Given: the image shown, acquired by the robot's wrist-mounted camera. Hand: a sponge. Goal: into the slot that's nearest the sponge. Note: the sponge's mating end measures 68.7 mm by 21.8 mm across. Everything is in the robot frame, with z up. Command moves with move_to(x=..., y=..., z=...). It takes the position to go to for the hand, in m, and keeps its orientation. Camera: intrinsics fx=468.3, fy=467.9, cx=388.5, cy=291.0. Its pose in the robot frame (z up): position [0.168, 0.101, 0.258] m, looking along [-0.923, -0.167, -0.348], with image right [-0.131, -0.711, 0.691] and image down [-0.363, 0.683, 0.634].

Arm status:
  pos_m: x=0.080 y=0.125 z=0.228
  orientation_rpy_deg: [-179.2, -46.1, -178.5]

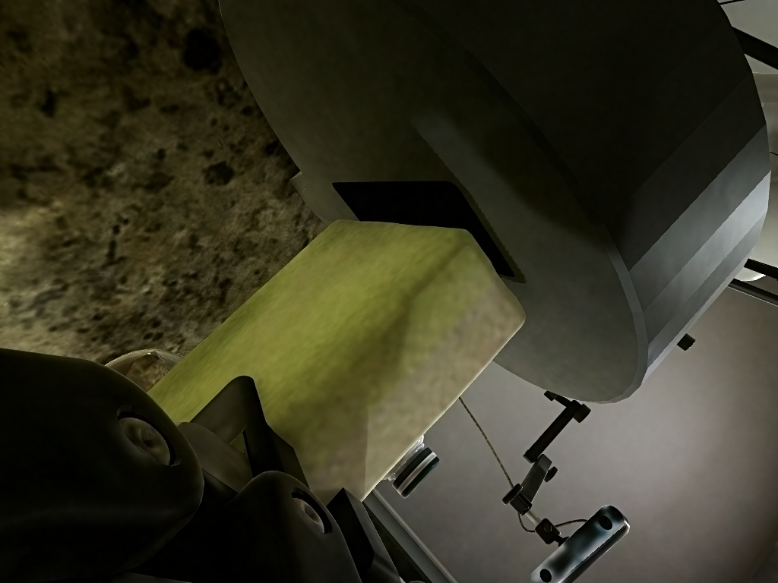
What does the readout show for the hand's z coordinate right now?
0.228 m

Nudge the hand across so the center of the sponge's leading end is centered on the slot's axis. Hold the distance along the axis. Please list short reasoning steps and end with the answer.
Now at x=0.080 y=0.125 z=0.228
Move by x=0.001 y=0.000 z=-0.008
x: 0.080 + 0.001 = 0.081
y: 0.125 + 0.000 = 0.125
z: 0.228 - 0.008 = 0.220
Answer: move_to(x=0.081, y=0.125, z=0.220)
